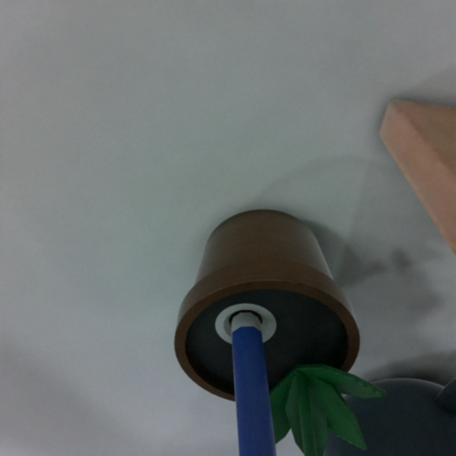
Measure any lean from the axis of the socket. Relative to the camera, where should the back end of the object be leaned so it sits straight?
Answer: Toward the camera
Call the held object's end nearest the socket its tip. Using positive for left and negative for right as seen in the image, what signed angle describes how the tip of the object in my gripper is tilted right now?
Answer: 4°
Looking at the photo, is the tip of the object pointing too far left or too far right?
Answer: It's pointing too far left.
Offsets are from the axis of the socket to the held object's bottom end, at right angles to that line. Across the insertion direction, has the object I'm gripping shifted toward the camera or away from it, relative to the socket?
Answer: It has shifted toward the camera.
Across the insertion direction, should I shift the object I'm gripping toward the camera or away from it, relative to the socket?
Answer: I should shift it away from the camera.
